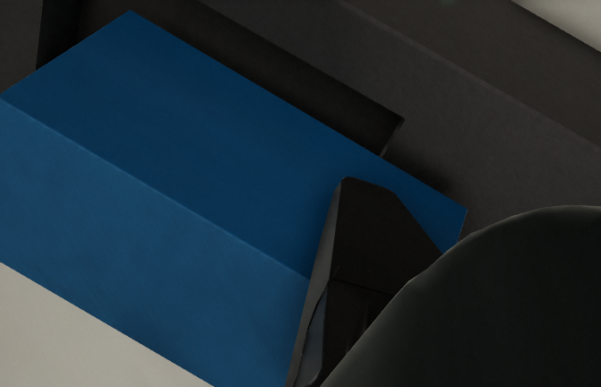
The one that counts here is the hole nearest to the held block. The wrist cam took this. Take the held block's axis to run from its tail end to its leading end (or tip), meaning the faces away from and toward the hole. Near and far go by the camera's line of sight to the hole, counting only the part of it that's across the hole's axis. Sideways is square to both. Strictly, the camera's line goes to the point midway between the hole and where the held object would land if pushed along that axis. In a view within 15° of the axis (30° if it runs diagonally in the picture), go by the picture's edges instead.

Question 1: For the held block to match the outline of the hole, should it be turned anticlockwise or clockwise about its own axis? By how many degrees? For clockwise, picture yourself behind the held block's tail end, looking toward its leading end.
1 deg anticlockwise
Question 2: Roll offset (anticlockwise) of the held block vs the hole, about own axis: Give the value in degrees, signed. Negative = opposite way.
-1
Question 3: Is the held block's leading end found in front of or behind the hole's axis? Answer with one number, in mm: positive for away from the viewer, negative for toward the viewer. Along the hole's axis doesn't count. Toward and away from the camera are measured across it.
1.8
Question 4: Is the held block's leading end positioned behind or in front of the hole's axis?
Behind
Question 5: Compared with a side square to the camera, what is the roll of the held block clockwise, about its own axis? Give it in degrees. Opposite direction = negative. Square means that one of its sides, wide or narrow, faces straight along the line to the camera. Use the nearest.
-8
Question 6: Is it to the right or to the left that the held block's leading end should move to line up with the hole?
Left
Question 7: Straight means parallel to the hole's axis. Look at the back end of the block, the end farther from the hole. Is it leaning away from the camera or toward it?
Toward it
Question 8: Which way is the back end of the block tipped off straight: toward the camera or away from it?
The back end is tipped toward the camera.
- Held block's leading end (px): (267, 175)
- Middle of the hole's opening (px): (204, 93)
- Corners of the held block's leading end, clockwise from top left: (130, 8), (468, 208), (383, 316), (94, 146)
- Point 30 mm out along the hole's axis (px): (131, 171)
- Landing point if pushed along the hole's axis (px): (278, 159)
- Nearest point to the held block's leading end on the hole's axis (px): (191, 107)
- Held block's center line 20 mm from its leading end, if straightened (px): (227, 232)
